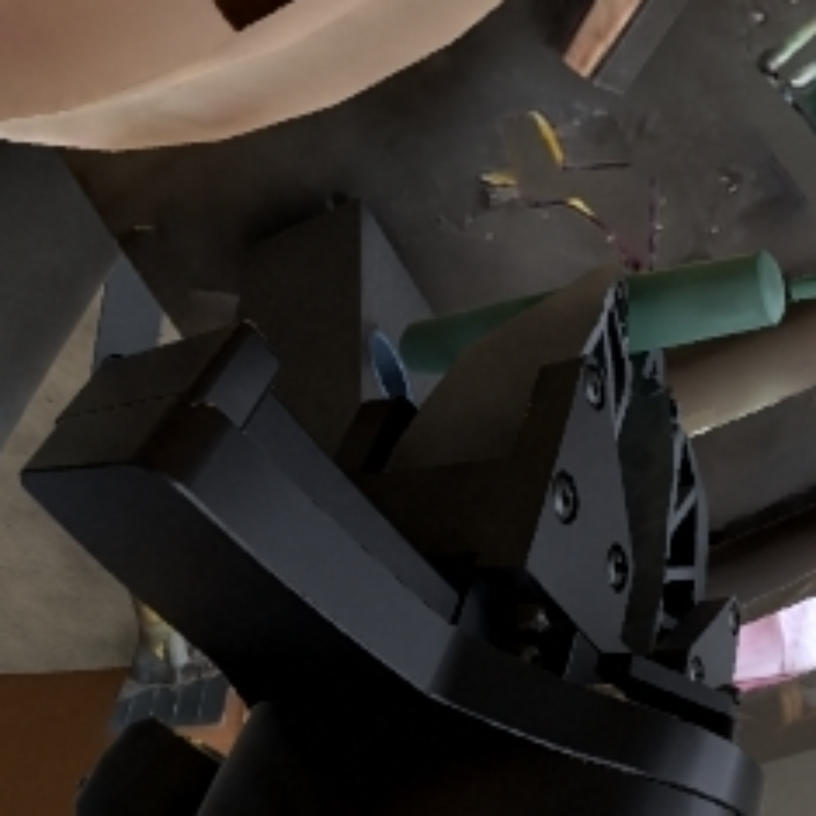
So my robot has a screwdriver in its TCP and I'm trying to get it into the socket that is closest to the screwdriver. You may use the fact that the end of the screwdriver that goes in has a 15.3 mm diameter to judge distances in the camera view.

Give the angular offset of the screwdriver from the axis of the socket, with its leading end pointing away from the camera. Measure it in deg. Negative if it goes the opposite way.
+28

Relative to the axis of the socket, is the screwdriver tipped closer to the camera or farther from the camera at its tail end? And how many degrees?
closer, 28°

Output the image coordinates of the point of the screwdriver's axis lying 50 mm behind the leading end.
(584, 321)

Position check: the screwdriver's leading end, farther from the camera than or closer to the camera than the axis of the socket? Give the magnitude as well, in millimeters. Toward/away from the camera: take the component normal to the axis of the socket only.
Unclear from this view: somewhere between 13 mm closer and 0 mm. I'd look again from closer, or from another side.

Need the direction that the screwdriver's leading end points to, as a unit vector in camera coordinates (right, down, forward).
[-0.75, 0.23, 0.62]

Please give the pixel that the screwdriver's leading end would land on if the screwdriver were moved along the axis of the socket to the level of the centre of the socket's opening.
(382, 360)

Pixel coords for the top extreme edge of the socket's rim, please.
(376, 337)

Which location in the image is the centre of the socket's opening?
(391, 373)

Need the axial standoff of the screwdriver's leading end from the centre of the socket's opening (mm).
8 mm

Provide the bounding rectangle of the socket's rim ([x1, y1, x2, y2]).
[372, 337, 408, 410]

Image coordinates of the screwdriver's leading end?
(409, 349)

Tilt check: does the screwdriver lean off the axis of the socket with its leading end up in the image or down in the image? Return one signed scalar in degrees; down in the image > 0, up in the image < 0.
-10

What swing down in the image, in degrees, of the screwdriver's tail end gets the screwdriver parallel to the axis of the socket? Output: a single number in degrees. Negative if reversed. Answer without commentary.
-10
